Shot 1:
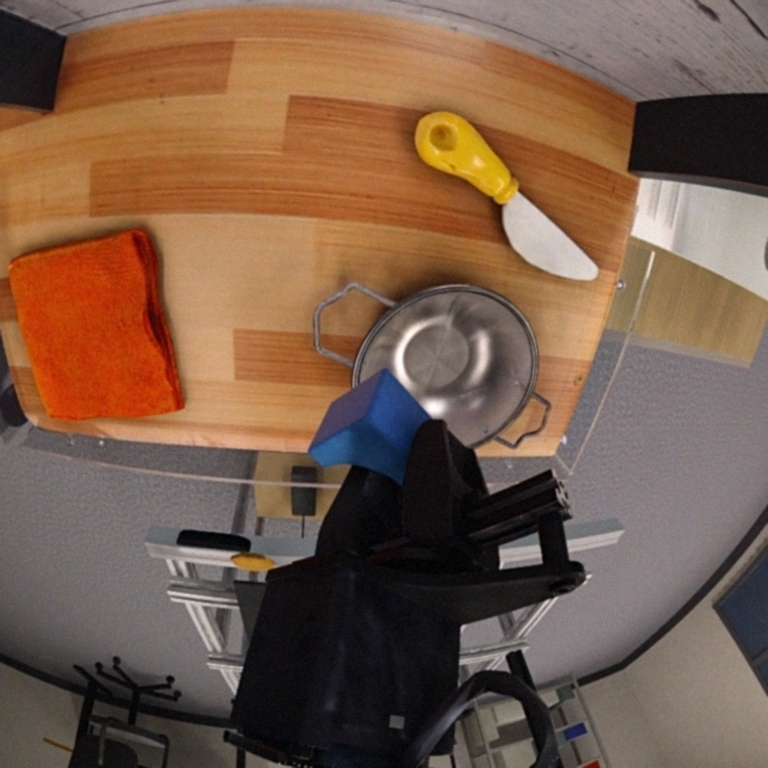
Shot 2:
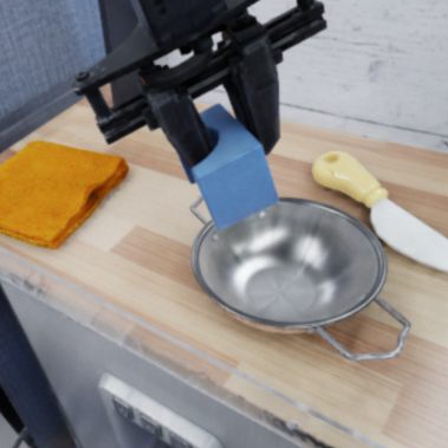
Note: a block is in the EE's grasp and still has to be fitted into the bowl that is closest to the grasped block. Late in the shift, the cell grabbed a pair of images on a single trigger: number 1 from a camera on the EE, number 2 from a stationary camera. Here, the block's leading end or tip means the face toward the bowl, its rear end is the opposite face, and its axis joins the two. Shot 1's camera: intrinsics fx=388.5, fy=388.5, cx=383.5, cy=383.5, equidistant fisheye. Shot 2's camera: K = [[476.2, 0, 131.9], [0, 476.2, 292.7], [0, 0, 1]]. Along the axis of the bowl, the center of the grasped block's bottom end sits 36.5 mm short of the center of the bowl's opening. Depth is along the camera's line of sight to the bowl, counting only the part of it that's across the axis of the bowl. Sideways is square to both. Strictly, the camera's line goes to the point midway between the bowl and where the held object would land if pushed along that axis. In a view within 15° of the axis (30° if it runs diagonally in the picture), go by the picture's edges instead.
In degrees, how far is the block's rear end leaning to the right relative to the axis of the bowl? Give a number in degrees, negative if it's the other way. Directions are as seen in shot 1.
-18
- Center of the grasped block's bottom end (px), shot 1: (405, 436)
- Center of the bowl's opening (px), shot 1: (451, 381)
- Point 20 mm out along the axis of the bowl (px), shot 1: (463, 402)
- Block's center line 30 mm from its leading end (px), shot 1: (392, 491)
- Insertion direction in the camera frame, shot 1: [-0.13, -0.47, 0.87]
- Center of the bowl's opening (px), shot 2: (284, 254)
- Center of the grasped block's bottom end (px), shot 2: (229, 189)
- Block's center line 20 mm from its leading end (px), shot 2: (215, 154)
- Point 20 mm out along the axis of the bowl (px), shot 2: (288, 224)
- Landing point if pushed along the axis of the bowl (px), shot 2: (229, 244)
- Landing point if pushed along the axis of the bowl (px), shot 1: (391, 391)
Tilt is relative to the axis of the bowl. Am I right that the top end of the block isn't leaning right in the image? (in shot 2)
Yes
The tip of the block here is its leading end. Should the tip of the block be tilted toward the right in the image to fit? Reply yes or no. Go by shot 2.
no
